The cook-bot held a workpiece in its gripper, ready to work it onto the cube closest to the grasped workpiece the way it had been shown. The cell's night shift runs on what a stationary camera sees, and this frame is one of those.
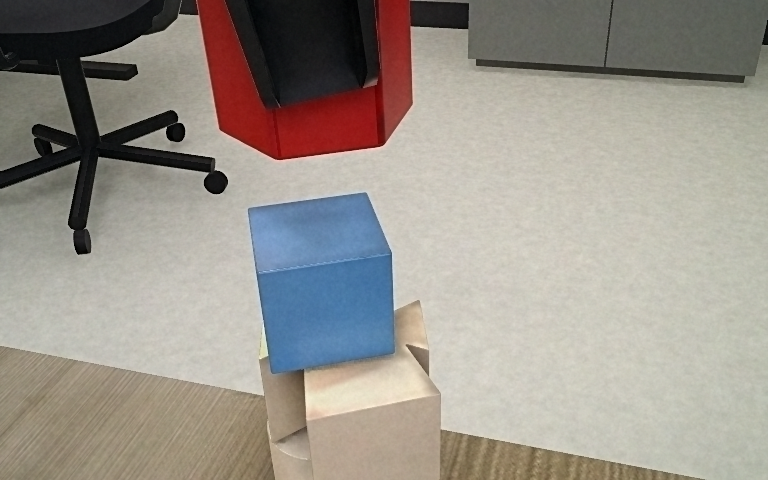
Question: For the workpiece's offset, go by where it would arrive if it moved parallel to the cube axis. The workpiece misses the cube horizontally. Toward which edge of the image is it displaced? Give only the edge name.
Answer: right

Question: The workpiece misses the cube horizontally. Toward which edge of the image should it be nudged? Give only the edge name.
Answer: left

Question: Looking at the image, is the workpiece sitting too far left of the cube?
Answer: No

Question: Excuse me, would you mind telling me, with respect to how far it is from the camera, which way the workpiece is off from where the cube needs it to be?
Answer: Too far from the camera
